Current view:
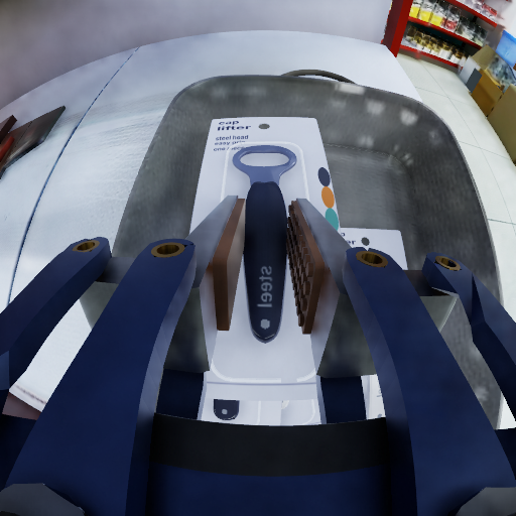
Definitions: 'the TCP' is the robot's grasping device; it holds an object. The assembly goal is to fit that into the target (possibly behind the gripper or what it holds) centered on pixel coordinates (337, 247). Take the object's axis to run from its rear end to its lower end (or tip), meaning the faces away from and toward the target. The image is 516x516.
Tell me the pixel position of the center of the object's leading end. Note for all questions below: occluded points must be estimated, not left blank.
(265, 215)
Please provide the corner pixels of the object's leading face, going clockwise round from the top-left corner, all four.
(212, 120), (315, 119), (354, 395), (175, 394)
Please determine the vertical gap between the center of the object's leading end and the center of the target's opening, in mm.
7.6
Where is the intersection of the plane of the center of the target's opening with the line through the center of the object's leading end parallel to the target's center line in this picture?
(265, 222)
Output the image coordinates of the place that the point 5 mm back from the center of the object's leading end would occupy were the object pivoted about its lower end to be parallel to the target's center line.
(264, 209)
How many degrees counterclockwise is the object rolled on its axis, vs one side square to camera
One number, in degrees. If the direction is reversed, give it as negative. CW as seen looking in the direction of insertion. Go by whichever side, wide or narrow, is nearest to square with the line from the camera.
0
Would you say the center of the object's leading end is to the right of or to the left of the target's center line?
Left
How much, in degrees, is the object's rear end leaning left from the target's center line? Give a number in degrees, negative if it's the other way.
1
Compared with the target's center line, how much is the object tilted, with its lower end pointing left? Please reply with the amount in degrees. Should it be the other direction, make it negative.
-1
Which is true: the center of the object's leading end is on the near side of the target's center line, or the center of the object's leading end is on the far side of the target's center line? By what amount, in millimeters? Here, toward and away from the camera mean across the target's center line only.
1.7 mm to the far side
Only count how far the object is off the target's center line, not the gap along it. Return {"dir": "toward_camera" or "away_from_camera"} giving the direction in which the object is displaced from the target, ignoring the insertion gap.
{"dir": "away_from_camera"}
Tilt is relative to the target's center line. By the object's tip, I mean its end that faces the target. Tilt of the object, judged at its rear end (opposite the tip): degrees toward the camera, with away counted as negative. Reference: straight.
-4°
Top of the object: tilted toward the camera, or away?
Away
